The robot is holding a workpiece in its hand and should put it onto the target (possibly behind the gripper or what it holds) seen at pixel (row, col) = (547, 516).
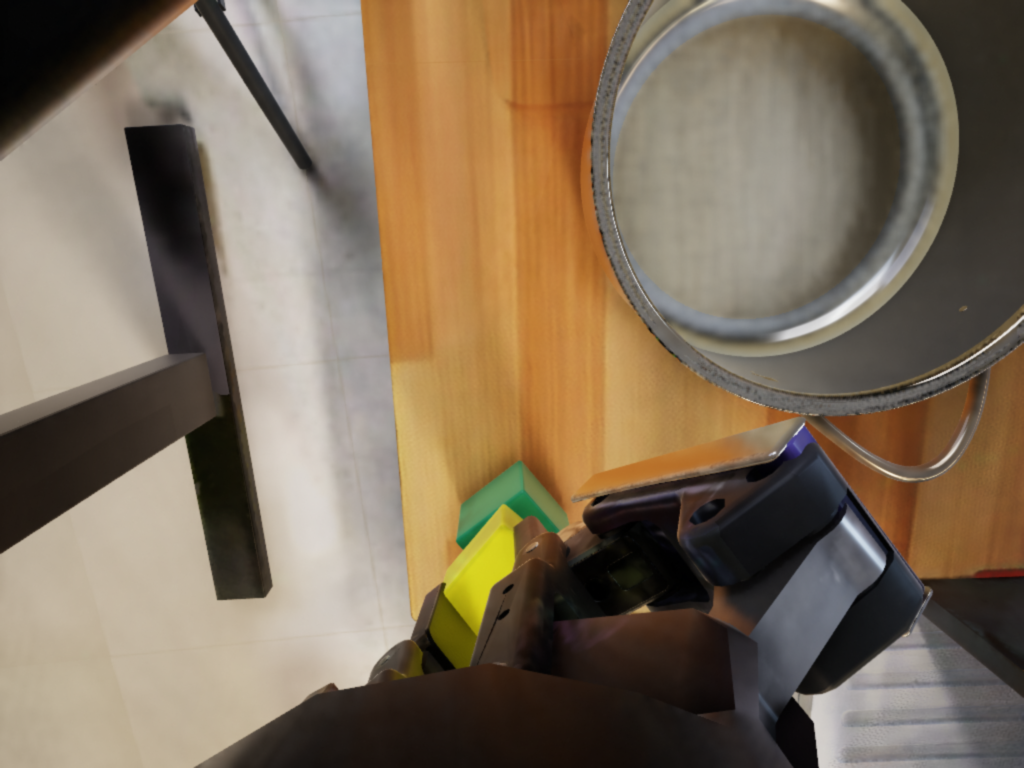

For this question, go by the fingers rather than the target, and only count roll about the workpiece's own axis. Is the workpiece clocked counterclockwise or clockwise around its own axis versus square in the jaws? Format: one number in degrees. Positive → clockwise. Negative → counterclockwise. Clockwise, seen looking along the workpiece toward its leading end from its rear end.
-12
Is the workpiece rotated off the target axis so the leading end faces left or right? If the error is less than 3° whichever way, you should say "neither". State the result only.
neither
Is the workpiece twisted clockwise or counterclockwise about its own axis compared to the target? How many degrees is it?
11° counterclockwise
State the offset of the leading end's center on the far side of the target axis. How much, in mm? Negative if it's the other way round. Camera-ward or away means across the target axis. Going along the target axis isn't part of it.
+3.8
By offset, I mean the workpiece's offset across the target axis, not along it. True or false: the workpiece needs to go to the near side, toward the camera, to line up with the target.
True
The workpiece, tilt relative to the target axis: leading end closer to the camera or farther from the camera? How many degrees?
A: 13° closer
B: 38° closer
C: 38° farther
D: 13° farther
D
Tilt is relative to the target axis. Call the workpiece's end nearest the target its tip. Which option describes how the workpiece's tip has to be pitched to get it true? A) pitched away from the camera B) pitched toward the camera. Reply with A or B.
B
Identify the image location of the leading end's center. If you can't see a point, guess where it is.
(508, 565)
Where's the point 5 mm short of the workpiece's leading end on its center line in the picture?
(508, 570)
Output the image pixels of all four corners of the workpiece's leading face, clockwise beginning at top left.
(503, 502), (571, 559), (513, 627), (445, 570)
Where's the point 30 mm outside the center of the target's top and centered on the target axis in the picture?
(519, 599)
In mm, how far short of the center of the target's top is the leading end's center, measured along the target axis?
4.4 mm
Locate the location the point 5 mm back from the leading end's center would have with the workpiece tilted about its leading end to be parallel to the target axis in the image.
(509, 573)
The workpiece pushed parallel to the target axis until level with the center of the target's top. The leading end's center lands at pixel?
(508, 558)
